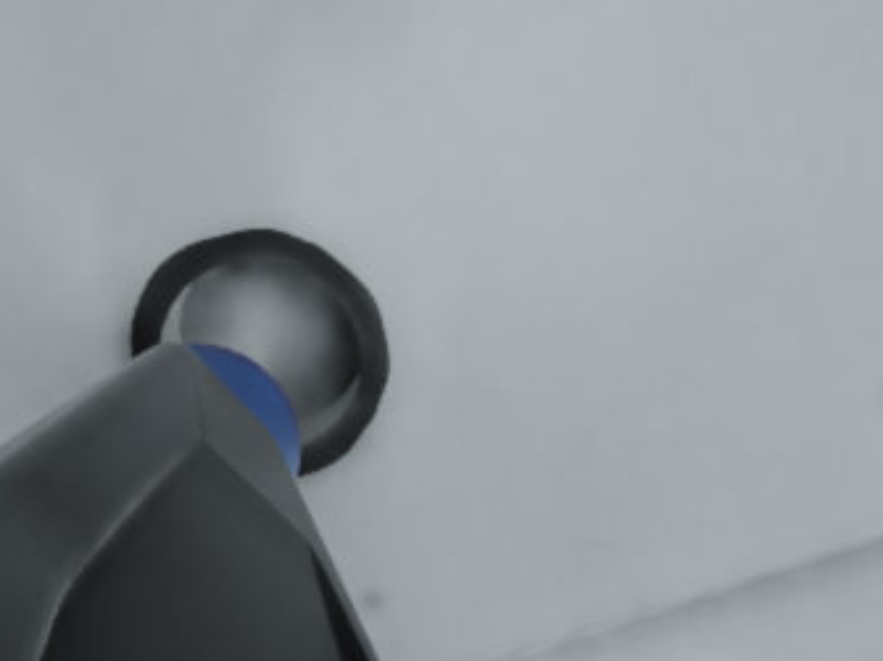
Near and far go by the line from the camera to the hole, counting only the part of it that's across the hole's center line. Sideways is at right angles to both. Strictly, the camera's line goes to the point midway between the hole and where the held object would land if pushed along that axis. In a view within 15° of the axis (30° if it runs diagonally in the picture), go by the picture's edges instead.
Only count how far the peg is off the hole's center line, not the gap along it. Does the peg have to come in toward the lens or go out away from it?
in

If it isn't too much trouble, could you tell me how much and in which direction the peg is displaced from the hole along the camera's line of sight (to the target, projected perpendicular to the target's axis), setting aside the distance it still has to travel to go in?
6 mm away from the camera

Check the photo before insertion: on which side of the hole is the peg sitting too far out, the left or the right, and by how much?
The left, 1 mm

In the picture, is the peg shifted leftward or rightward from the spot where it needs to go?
It's shifted leftward.
